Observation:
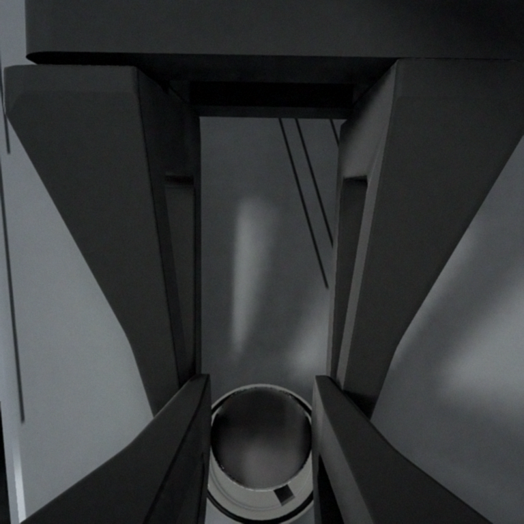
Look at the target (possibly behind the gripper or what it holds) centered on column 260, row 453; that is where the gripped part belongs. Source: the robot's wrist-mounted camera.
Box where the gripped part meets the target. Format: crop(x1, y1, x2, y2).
crop(120, 234, 410, 524)
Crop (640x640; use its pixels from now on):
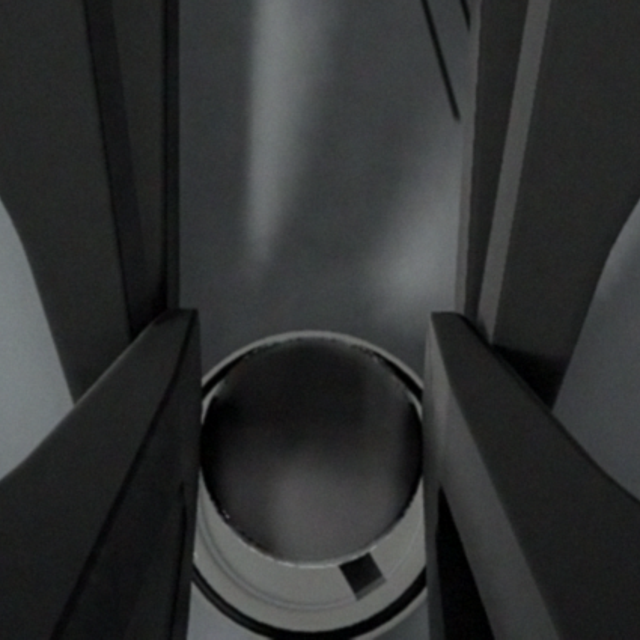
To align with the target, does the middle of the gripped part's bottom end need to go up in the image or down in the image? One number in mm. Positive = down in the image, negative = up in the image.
3
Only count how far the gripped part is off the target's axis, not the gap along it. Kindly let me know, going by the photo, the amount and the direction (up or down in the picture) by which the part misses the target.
Up, 3 mm
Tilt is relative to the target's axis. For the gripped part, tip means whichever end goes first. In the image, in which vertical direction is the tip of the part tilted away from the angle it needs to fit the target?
Down
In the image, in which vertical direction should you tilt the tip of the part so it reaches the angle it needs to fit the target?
Up
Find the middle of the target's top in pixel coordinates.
(310, 483)
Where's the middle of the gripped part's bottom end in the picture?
(311, 450)
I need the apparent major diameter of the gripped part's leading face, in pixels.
229
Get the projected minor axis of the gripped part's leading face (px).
220
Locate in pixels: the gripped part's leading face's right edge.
(422, 450)
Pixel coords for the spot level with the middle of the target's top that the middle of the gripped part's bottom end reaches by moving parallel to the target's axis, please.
(312, 451)
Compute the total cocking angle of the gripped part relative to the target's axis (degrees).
5
